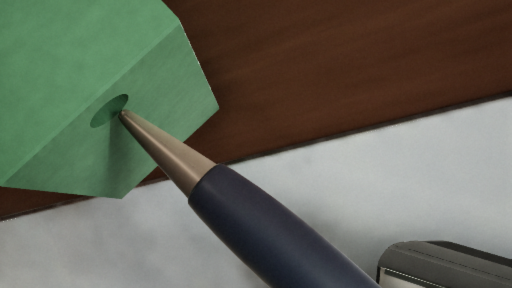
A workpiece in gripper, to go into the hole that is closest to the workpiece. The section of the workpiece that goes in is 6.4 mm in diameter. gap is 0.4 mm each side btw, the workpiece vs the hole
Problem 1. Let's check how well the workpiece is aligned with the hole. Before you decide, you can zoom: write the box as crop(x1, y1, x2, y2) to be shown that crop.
crop(20, 20, 280, 280)
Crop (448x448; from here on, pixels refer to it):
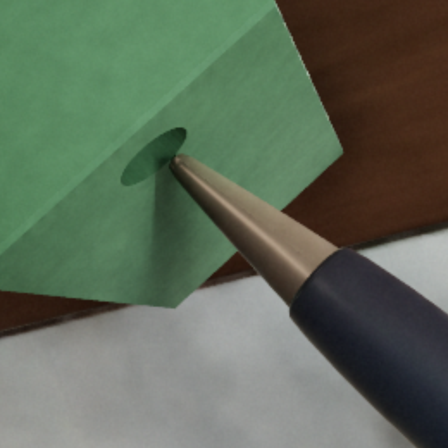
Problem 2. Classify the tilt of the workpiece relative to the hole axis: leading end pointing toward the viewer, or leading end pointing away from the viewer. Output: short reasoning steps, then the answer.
If it were straight, the workpiece would be seen about 72° from end-on
It's seen about 70° from end-on
Its rear end leans 72 - 70 = 2° toward the viewer, so its leading end points away from the viewer
Answer: away
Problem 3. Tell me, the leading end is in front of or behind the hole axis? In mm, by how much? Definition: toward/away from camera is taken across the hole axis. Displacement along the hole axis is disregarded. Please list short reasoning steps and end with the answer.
Leading end at (173, 158), hole at (154, 156)
Gap along the axis ≈ 0.9 mm
Pushed straight in, it lands at (166, 151)
Its miss has a component of 4.2 px away from the viewer
Scale that way ≈ 3.69 px/mm
Offset = 4.2 / 3.69 = 1.1 mm
Answer: 1.1 mm behind
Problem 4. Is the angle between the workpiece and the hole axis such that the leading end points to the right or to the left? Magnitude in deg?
6° left
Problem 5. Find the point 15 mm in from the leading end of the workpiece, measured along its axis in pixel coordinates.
(300, 269)
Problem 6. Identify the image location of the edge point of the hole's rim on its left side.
(122, 184)
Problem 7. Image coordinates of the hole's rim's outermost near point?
(144, 146)
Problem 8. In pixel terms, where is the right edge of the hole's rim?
(186, 129)
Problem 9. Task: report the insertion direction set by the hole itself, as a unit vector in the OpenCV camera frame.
[-0.69, -0.72, 0.11]
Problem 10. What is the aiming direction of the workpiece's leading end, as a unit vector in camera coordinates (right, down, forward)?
[-0.76, -0.64, 0.13]
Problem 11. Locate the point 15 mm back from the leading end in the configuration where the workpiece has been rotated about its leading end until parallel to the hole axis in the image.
(288, 282)
